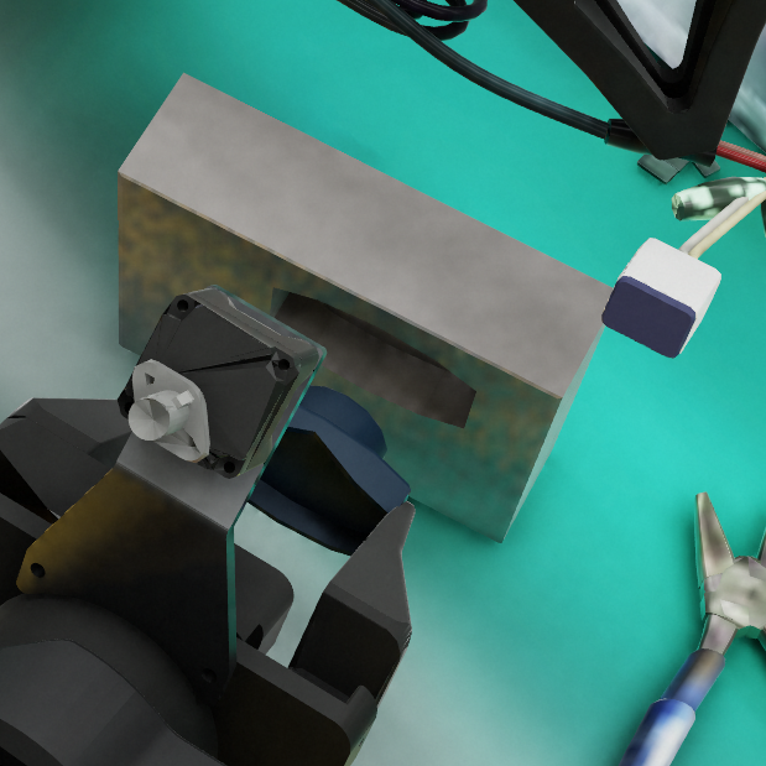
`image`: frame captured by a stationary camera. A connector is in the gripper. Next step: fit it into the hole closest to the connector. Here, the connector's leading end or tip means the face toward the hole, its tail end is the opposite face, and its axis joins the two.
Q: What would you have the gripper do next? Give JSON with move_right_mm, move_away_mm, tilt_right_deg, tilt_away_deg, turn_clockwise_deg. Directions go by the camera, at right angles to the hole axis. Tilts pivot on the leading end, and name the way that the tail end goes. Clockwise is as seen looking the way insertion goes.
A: {"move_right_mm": -1.3, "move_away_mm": -2.2, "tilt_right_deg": 5, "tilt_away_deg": 15, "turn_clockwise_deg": 0}
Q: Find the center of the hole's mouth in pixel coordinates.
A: (369, 358)
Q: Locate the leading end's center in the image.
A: (338, 422)
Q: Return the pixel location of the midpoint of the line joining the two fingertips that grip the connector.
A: (306, 466)
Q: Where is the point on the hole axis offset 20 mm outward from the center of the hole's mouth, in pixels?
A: (331, 424)
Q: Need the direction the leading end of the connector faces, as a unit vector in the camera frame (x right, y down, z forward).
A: [0.49, -0.63, 0.61]
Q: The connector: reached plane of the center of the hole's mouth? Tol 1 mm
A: No
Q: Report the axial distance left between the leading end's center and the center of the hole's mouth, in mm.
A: 18 mm
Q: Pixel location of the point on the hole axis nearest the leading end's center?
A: (335, 417)
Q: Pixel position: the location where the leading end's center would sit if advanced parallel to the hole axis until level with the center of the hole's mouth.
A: (372, 364)
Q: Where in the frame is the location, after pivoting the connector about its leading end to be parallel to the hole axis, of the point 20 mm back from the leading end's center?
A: (298, 489)
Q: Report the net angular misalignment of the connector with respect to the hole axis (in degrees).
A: 16.0 degrees
